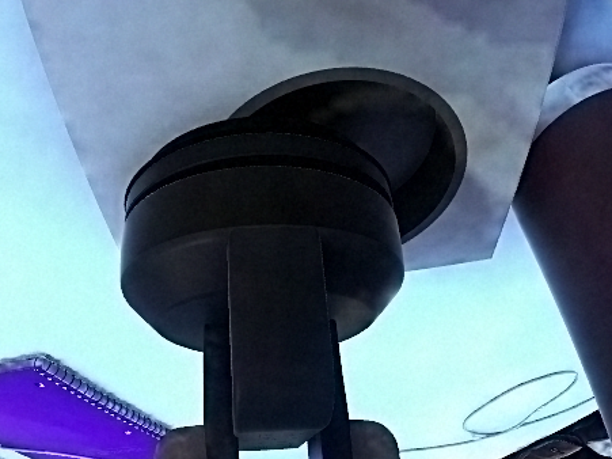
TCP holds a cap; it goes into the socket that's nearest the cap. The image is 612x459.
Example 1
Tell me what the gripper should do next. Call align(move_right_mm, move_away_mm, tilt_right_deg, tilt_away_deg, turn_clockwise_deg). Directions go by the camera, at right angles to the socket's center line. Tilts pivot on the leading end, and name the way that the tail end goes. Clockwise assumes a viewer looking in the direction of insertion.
align(25.2, 10.0, 1, -11, 0)

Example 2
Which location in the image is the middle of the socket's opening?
x=337, y=184

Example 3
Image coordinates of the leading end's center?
x=257, y=194

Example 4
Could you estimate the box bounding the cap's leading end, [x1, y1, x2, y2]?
[141, 116, 372, 248]

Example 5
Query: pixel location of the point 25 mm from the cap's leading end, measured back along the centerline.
x=262, y=270

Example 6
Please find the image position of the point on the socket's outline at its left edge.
x=216, y=200

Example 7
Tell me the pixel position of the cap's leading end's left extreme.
x=147, y=207

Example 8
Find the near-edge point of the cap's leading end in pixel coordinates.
x=237, y=117

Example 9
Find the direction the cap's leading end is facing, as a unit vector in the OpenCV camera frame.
[-0.09, -0.79, 0.61]

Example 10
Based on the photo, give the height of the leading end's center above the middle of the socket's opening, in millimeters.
9.4

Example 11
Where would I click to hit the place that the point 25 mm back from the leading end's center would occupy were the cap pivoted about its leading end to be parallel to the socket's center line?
x=261, y=260

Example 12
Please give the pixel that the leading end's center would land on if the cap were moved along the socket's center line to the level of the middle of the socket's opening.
x=256, y=172
